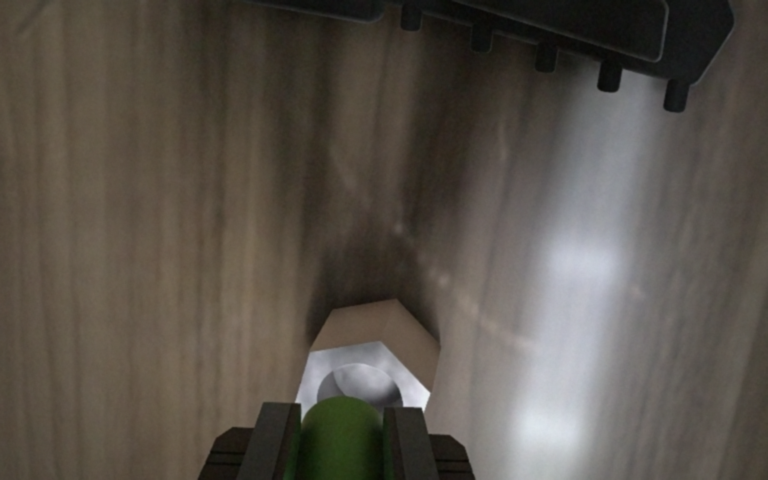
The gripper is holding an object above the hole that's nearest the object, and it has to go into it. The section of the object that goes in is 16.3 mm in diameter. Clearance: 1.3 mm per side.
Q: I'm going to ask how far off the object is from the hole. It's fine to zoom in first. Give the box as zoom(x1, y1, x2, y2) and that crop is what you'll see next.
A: zoom(220, 220, 480, 480)
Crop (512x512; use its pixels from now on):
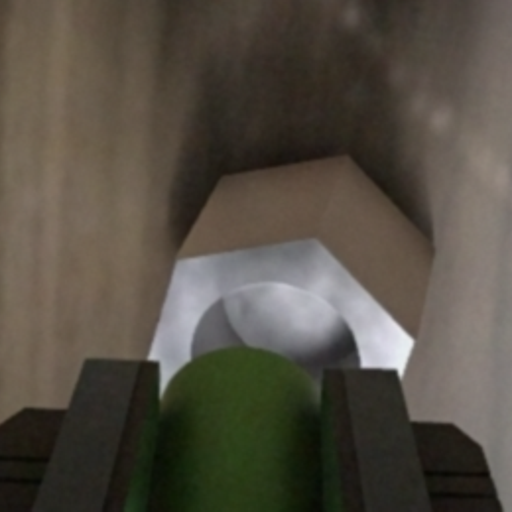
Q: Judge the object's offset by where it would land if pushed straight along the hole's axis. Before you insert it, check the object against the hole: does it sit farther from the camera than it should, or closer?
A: Closer
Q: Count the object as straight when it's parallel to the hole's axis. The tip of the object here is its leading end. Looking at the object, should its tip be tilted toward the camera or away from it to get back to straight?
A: away
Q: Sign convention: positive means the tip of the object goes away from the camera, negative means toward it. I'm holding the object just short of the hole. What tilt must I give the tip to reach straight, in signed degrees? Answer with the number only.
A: 4
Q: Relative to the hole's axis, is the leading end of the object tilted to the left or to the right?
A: Left
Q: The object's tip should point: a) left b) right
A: b
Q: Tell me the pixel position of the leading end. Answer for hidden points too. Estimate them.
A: (242, 414)
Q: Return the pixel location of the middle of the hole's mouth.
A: (275, 361)
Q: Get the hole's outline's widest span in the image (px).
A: 173 px
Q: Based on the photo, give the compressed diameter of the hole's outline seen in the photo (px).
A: 152 px
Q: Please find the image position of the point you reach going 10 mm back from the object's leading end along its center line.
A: (238, 482)
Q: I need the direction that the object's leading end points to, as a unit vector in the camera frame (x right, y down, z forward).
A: [-0.01, -0.41, 0.91]
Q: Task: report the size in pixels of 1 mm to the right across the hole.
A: 9.1
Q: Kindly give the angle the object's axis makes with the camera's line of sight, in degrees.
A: 37°
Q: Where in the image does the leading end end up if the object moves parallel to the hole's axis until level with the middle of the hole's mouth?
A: (279, 318)
